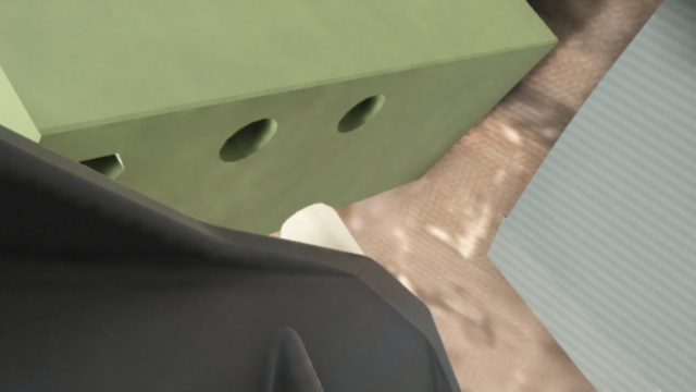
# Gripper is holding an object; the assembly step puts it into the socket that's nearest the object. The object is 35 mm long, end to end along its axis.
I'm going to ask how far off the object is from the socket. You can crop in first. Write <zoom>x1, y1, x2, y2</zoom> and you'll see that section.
<zoom>170, 90, 370, 290</zoom>
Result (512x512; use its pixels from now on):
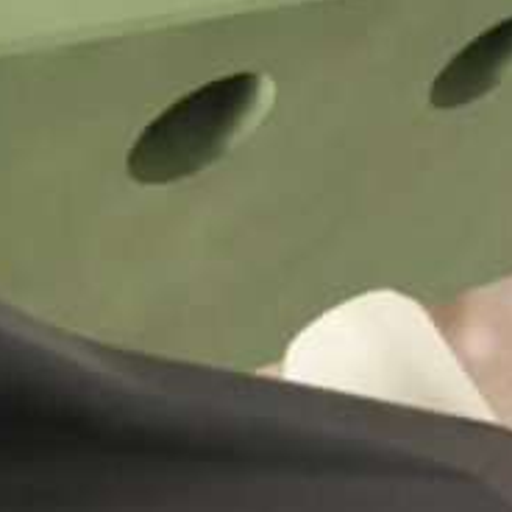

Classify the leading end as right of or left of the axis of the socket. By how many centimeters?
right, 0.03 cm

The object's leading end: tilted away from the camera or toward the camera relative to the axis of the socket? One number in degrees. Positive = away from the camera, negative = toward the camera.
-2

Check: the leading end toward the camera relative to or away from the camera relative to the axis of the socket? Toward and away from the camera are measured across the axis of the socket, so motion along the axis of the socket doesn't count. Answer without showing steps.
away

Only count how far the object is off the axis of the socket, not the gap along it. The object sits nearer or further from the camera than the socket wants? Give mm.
Further, 1.7 mm.

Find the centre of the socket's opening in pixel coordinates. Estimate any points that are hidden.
[201, 129]

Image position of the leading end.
[335, 319]

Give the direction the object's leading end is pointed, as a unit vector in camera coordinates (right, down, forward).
[-0.54, -0.81, 0.22]

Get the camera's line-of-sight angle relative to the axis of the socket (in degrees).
68°

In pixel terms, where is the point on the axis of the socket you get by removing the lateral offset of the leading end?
[325, 315]

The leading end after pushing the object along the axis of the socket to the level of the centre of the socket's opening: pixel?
[213, 136]
